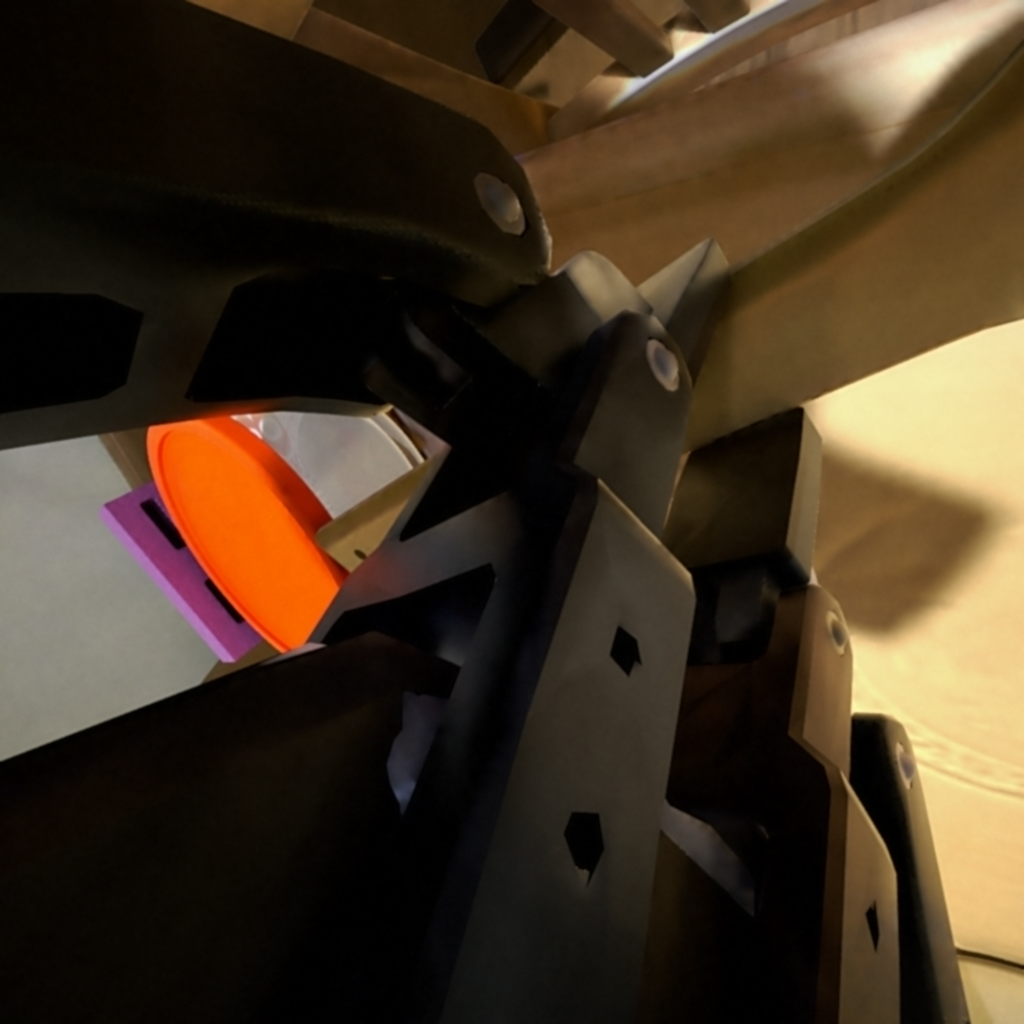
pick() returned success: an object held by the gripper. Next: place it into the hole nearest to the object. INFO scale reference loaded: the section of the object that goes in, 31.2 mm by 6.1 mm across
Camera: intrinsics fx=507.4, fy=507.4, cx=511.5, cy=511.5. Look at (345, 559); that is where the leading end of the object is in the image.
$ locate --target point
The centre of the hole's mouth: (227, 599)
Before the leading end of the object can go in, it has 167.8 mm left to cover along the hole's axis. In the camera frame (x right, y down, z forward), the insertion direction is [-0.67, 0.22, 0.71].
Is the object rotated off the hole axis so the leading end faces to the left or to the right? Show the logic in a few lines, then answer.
Leading end at (345, 559)
50 mm back along its center line: (406, 528)
If it were straight, that would be at (413, 536)
The difference has a component of 7.2 px to the left
At about 2.72 px/mm, that's 7.2 / 2.72 = 2.6 mm
Its back end leans asin(2.6 / 50) = 3° that way, so its leading end points to the right
=> Right

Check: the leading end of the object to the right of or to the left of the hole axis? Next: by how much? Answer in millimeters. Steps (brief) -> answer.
Leading end at (345, 559), hole at (227, 599)
Gap along the axis ≈ 167.8 mm
Pushed straight in, it lands at (227, 600)
Its miss has a component of 0.3 px to the right
Scale that way ≈ 1.75 px/mm
Offset = 0.3 / 1.75 = 0.2 mm
=> 0.2 mm right

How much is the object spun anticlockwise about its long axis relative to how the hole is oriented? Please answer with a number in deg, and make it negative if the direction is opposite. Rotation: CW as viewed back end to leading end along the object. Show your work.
Across its leading end, its midline runs from (316, 534) to (373, 582)
Matched to the hole, that would run from (322, 529) to (368, 588)
So it's rolled about 12° anticlockwise
=> 12

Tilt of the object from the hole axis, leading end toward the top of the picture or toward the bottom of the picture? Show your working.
Leading end at (345, 559)
50 mm back along its center line: (406, 528)
If it were straight, that would be at (413, 536)
The difference has a component of 6.1 px toward the top of the picture
At about 2.98 px/mm, that's 6.1 / 2.98 = 2.0 mm
Its back end leans asin(2.0 / 50) = 2° that way, so its leading end points toward the bottom of the picture
=> Down

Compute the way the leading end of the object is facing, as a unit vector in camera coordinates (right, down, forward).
[-0.63, 0.27, 0.73]
